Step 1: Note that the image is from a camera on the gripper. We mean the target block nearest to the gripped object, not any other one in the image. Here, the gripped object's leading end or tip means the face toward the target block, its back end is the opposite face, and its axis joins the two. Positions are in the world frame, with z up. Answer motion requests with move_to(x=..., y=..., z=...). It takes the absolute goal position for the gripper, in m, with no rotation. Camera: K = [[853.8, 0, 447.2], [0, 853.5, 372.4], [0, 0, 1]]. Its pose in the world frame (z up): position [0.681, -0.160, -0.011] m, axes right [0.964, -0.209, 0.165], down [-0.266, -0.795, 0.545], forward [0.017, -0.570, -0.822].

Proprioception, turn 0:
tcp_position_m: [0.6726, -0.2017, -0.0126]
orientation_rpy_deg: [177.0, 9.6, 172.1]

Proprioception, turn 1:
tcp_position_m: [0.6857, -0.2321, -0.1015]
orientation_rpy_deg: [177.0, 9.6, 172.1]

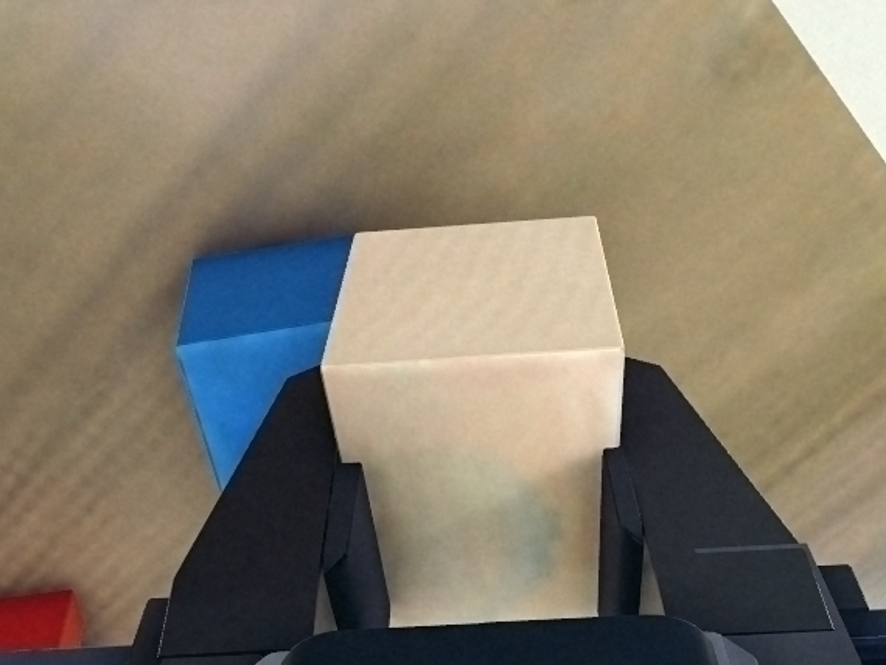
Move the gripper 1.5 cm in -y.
move_to(x=0.6857, y=-0.2471, z=-0.1015)
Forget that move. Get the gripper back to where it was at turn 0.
move_to(x=0.6726, y=-0.2017, z=-0.0126)
